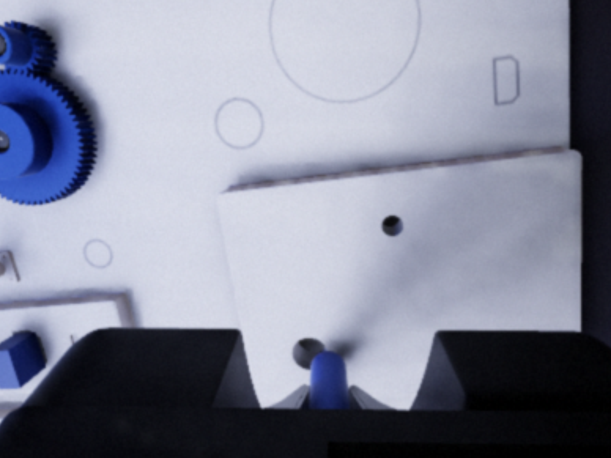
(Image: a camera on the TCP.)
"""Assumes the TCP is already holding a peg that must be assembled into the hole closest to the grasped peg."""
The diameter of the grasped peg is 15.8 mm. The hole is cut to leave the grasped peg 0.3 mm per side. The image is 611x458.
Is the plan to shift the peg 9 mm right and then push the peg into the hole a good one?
Not yet. That move goes the wrong way. Tilt the peg's tail end 3 degrees left and 10 degrees to the far side, pivoting on its leading end. Move the peg 9 mm left. Then push it straight in.
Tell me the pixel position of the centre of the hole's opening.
(310, 354)
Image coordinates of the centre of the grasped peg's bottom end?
(328, 367)
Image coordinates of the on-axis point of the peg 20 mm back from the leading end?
(328, 392)
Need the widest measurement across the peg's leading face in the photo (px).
35
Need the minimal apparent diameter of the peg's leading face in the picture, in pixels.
34
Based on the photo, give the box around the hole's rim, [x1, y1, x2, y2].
[292, 338, 327, 370]
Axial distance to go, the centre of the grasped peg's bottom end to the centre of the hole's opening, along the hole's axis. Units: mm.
6 mm
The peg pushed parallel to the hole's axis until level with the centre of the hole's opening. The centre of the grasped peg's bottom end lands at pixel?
(329, 358)
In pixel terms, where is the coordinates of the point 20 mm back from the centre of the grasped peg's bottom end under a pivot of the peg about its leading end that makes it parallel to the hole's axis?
(324, 400)
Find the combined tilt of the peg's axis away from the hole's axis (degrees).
11
